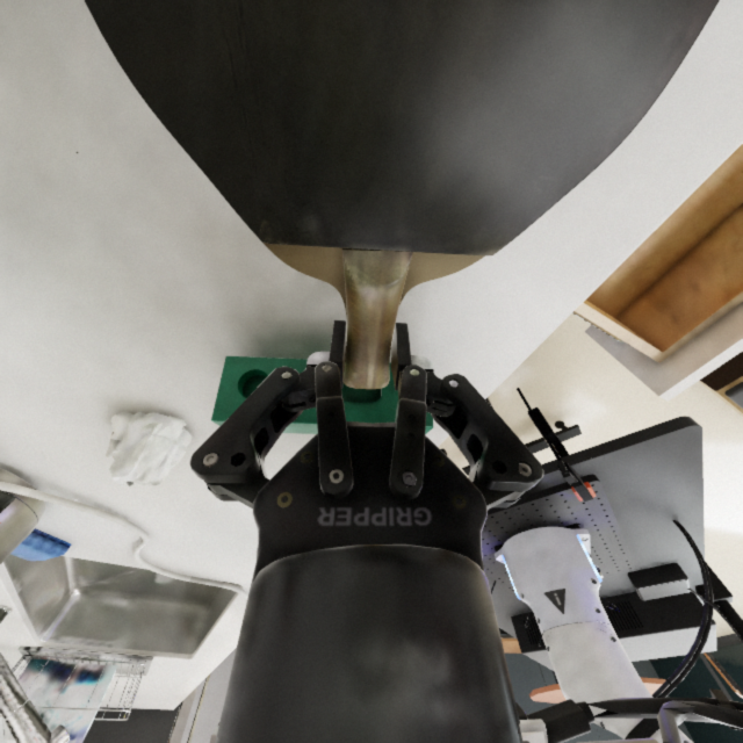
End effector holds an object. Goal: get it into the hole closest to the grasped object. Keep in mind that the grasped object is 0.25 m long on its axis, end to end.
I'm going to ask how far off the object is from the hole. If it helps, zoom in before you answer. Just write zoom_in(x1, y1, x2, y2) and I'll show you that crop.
zoom_in(210, 210, 450, 450)
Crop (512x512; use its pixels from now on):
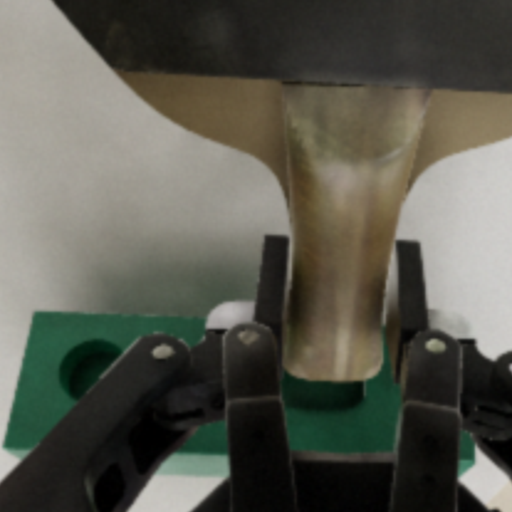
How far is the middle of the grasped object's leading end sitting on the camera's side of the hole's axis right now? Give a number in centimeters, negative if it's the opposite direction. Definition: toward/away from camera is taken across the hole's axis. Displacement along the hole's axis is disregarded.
-0.06
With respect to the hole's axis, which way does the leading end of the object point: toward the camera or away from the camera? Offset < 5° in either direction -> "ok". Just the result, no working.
toward
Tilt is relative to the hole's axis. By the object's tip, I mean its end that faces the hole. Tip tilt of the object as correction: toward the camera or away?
As correction, the tip should be tilted 11.8° away from the camera.
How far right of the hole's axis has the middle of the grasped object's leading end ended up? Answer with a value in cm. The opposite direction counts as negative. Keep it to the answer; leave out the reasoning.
0.33
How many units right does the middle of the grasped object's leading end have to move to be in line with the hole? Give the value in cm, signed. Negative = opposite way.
-0.33
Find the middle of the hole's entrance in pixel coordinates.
(318, 378)
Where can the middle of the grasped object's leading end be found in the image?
(330, 355)
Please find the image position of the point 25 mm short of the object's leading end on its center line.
(335, 307)
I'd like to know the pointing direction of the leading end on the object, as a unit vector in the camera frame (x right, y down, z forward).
[-0.08, 0.58, 0.81]
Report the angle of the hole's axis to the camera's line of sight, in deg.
20.4
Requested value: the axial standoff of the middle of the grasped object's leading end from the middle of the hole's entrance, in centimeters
2.07
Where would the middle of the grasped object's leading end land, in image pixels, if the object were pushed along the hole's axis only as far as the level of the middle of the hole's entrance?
(327, 377)
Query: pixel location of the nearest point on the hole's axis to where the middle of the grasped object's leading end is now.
(319, 356)
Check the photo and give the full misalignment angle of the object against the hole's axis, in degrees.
11.9
